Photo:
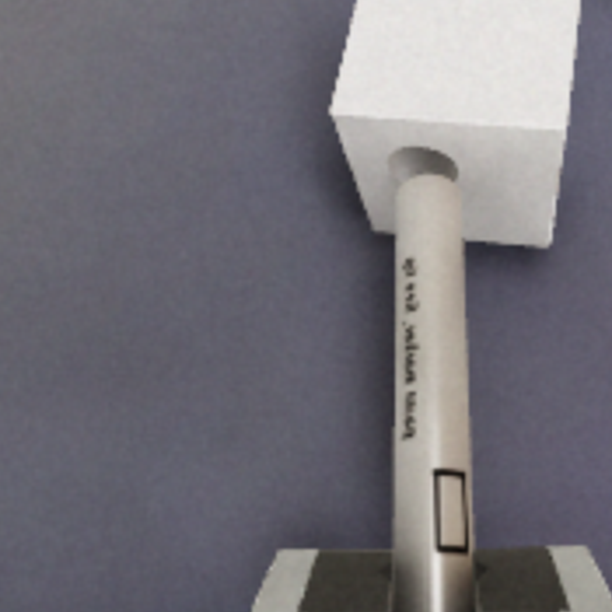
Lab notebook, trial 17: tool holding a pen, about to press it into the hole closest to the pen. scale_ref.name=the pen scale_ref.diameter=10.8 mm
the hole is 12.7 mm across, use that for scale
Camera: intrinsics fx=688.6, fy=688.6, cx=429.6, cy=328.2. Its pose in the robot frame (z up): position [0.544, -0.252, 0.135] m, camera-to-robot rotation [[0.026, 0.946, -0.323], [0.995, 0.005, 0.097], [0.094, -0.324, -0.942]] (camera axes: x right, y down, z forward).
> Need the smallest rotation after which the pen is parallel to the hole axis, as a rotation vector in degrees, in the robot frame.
[1, 7, -9]
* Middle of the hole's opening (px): [422, 168]
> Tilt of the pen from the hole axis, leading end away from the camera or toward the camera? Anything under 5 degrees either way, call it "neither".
Away
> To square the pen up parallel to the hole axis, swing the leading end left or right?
Right
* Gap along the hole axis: 5.5 mm
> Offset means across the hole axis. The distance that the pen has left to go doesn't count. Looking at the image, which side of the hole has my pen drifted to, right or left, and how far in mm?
Right, 1.8 mm
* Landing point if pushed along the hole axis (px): [433, 163]
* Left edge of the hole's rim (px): [386, 161]
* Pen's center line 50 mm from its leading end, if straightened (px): [375, 489]
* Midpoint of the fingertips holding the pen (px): [433, 593]
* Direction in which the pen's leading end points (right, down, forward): [-0.01, -0.90, 0.44]
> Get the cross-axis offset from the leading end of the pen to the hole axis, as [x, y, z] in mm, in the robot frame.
[-0.3, -1.8, -2.2]
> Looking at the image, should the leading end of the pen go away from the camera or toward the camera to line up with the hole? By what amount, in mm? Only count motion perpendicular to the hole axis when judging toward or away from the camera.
Away, 2.2 mm
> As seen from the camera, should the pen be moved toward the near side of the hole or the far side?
far
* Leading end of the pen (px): [428, 191]
